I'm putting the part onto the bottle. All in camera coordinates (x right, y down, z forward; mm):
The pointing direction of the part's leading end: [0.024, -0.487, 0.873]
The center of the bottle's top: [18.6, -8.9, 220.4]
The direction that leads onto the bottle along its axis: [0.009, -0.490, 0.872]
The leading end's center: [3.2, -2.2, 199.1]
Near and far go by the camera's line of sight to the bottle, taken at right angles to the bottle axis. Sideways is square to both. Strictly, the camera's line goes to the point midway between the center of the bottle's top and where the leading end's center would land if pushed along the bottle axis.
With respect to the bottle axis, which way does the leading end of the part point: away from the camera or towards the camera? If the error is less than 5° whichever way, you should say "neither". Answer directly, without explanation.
neither
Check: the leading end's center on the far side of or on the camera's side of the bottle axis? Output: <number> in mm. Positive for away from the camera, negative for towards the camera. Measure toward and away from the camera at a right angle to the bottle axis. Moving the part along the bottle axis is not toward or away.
-6.1
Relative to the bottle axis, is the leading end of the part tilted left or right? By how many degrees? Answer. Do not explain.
Right, 1°
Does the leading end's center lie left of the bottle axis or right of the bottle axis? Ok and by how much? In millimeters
Left, 14.7 mm
